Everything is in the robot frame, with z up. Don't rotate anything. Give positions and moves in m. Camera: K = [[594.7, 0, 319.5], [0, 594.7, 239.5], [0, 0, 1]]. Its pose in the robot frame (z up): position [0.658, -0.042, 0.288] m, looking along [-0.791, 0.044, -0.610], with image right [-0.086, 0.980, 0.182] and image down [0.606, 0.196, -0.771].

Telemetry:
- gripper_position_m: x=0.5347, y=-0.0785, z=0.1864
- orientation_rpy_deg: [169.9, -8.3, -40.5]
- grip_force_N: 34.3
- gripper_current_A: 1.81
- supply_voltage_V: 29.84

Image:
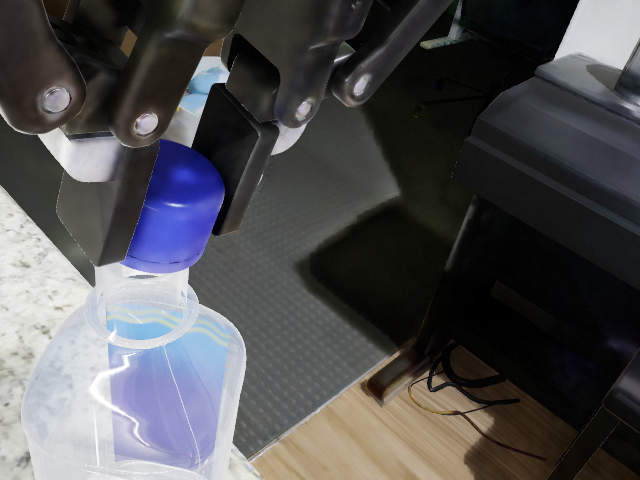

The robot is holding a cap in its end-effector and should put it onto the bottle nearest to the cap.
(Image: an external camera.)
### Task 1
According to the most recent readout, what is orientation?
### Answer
[169.9, -8.3, -40.5]
